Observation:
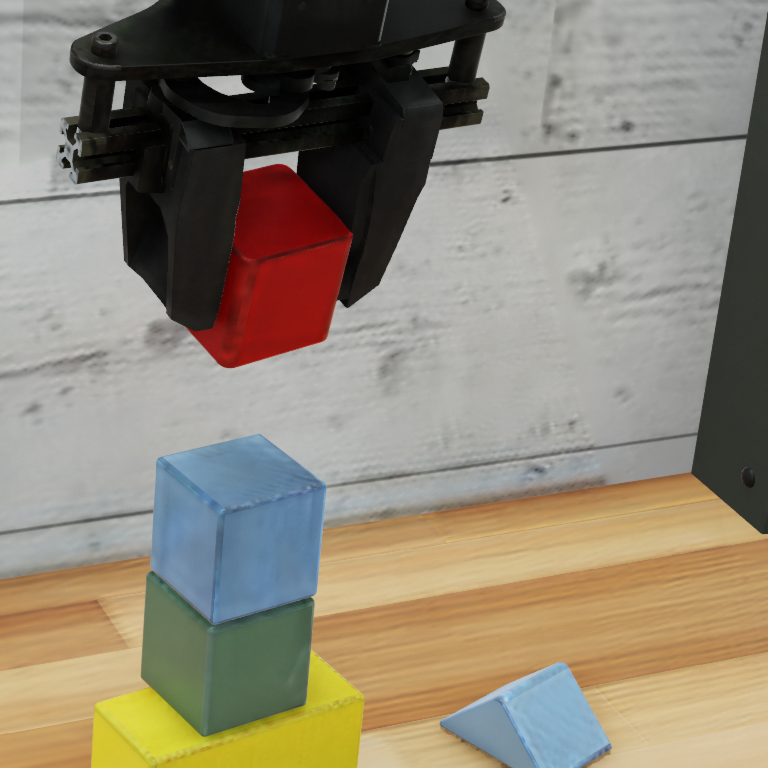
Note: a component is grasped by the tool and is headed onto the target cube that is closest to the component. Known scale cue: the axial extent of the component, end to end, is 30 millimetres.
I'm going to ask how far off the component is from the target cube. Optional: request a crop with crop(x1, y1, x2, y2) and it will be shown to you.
crop(80, 80, 540, 540)
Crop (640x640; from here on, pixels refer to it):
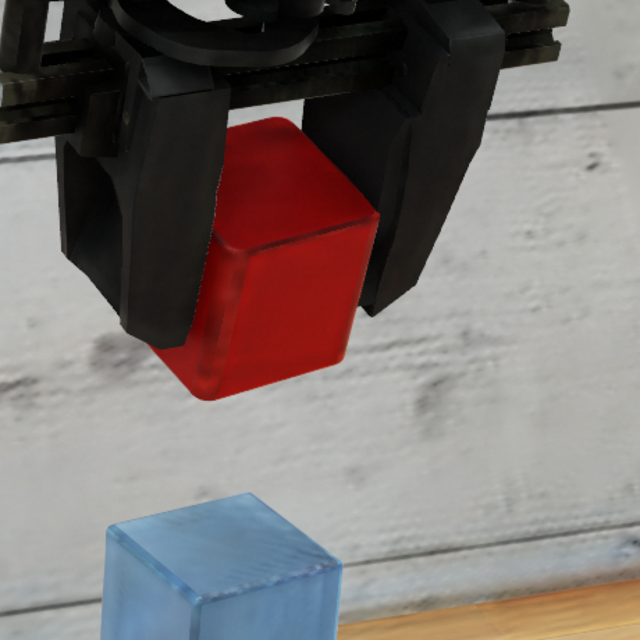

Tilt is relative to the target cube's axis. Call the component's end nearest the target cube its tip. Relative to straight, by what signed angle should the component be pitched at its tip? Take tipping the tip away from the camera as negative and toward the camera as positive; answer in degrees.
+14°

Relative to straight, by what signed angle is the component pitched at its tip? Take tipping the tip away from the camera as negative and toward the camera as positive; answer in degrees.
-14°

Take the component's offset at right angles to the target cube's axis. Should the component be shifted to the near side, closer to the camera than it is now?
Yes

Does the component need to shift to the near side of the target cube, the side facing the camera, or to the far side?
near

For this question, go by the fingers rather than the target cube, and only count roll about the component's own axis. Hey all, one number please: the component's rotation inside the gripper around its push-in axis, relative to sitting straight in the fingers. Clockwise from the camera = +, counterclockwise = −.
-6°

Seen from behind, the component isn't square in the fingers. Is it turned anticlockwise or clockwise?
anticlockwise

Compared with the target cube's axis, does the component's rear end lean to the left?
No

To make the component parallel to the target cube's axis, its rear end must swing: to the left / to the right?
Left

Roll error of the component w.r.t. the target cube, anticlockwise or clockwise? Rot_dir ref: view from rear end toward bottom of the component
Anticlockwise

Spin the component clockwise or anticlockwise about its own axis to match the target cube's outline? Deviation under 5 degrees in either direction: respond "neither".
neither

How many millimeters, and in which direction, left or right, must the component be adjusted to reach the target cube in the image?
2.2 mm, right

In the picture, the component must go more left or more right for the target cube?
More right
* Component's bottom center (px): [226, 330]
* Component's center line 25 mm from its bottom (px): [254, 206]
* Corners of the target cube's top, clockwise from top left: [102, 523], [251, 487], [347, 561], [196, 600]
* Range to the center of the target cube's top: 55.4 cm
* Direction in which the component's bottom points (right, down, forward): [-0.21, 0.75, 0.62]
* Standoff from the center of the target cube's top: 36.1 mm
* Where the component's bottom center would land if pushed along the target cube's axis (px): [212, 529]
